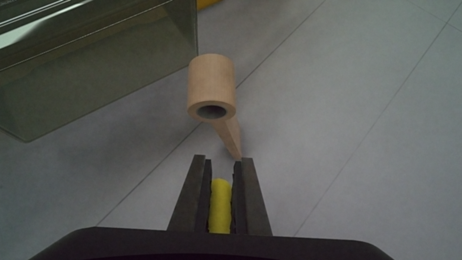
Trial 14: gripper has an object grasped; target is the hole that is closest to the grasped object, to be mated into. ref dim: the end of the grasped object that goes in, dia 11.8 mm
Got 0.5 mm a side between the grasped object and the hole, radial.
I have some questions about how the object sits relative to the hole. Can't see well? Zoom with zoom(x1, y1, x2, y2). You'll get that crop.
zoom(110, 70, 300, 260)
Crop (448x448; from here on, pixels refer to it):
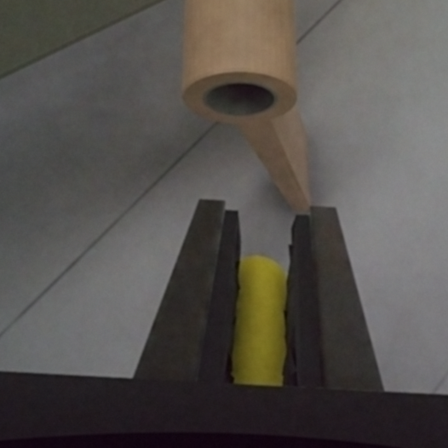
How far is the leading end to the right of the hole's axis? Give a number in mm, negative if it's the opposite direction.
+2.4
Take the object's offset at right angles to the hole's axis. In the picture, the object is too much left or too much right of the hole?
Too much right
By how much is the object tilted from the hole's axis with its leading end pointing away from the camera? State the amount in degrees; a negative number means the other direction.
+8
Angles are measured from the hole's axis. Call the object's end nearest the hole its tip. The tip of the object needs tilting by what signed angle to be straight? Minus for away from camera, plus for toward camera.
+8°
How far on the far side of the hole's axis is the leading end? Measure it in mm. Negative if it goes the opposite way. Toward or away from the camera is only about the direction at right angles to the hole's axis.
-1.6
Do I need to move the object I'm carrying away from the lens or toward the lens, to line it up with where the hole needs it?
I need to move it away from the lens.
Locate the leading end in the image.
[255, 258]
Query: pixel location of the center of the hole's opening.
[240, 99]
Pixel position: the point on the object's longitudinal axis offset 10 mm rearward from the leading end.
[256, 318]
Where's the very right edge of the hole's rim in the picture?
[274, 99]
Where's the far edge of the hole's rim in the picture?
[240, 114]
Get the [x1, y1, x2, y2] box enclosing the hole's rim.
[205, 83, 274, 114]
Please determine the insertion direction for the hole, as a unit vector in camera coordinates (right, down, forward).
[-0.03, -0.92, 0.40]
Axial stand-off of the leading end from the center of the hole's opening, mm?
30.1 mm
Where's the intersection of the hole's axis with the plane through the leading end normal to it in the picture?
[240, 261]
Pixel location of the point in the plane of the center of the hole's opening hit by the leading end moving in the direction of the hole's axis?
[253, 95]
